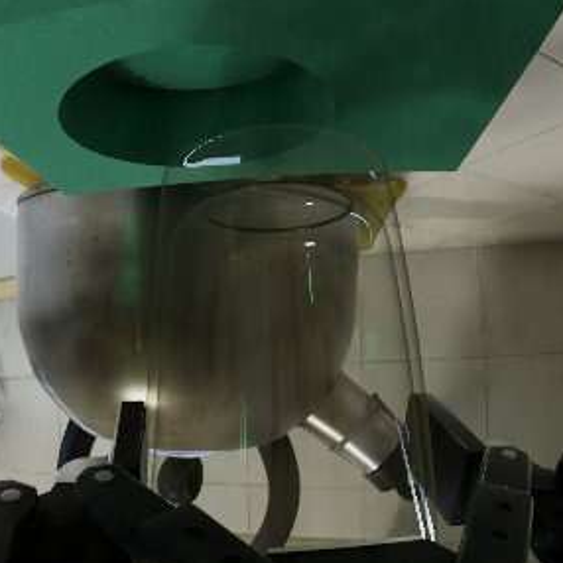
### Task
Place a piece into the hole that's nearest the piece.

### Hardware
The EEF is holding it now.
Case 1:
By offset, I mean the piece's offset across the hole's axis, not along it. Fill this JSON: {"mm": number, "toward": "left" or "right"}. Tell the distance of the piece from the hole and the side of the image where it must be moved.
{"mm": 20, "toward": "left"}
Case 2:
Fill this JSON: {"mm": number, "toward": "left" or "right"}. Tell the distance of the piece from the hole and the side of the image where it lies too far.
{"mm": 20, "toward": "right"}
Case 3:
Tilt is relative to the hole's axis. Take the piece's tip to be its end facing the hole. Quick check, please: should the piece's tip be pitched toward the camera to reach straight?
Yes
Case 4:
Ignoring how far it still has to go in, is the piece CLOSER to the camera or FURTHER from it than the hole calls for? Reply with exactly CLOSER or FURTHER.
FURTHER
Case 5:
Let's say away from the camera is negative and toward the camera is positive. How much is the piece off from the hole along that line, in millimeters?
-19 mm
